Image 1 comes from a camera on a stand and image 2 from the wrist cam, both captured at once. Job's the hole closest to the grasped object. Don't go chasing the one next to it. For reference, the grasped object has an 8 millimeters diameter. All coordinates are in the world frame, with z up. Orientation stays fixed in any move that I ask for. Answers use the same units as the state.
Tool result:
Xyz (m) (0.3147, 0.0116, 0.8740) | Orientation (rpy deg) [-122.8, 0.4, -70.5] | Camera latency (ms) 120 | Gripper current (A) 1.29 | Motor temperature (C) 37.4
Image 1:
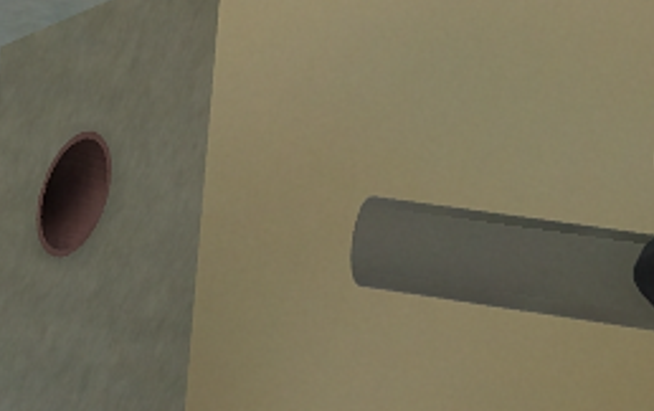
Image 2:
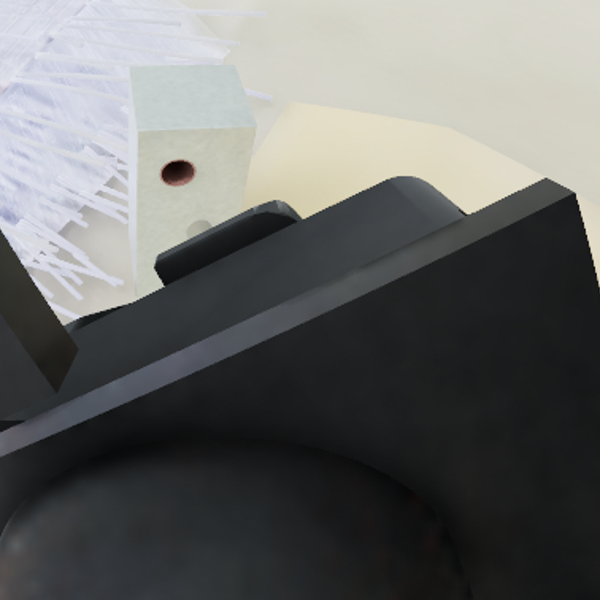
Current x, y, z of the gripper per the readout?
(0.3147, 0.0116, 0.8740)
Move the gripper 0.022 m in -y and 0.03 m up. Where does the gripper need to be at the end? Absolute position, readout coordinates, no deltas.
(0.3147, -0.0104, 0.9040)
